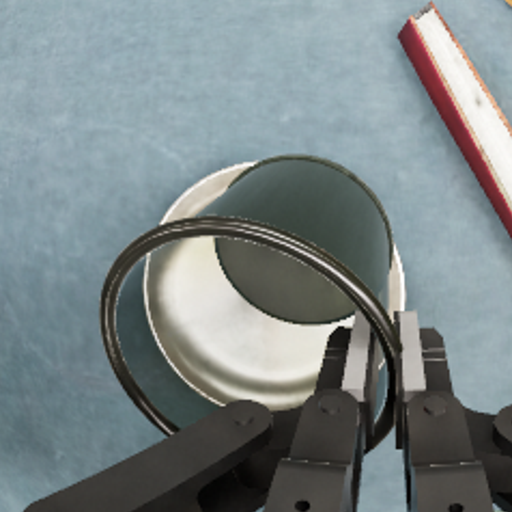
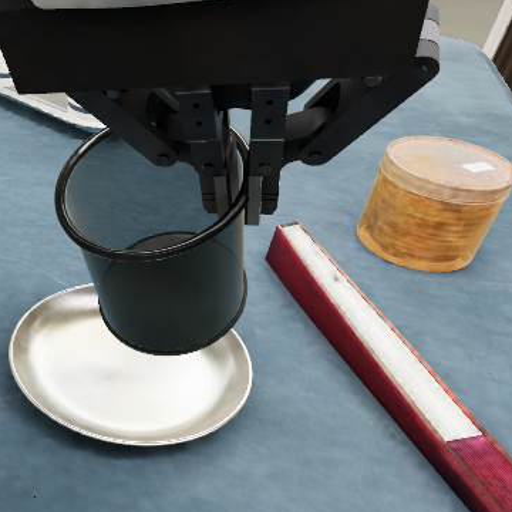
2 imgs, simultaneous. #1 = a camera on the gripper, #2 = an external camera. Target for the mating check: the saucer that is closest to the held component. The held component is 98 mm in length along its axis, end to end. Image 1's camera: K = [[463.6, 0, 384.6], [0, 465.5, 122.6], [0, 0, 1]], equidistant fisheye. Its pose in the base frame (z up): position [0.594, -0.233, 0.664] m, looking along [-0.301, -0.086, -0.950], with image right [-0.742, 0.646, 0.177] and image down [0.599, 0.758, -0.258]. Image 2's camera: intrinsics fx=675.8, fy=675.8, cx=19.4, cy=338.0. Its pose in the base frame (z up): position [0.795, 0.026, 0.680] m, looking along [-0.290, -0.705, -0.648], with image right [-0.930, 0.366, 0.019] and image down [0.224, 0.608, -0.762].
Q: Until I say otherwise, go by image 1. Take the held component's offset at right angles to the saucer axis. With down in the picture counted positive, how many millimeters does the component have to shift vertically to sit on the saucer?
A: 27.1 mm
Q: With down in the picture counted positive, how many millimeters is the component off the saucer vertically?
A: -27.1 mm
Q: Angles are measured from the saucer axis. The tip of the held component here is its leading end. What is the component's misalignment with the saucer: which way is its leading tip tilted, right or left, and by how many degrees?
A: Right, 11.5 degrees
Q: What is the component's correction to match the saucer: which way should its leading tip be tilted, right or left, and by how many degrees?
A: Left, 11.5 degrees
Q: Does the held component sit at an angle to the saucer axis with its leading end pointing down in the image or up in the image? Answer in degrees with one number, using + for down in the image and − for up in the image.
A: -22.8
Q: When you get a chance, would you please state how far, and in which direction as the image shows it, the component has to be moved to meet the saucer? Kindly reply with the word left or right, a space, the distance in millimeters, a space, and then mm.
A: left 15.4 mm
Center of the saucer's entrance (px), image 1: (271, 294)
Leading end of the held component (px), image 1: (301, 243)
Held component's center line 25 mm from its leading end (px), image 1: (288, 266)
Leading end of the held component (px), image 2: (170, 292)
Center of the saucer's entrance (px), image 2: (128, 352)
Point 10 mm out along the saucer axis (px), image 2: (130, 339)
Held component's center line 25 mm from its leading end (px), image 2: (165, 267)
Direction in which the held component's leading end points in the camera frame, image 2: [0.30, 0.50, 0.81]
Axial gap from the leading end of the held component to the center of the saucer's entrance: 28.6 mm
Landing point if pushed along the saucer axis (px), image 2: (163, 330)
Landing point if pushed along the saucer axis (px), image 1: (301, 243)
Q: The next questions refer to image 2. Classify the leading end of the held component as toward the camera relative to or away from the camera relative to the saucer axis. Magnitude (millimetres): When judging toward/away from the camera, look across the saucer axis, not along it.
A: 25.7 mm away
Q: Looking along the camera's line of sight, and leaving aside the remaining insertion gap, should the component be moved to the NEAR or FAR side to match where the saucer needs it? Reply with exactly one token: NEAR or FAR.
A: NEAR
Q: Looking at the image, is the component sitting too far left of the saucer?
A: No
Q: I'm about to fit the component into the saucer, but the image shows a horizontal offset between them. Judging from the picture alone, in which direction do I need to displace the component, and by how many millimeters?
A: Left, 17.6 mm.
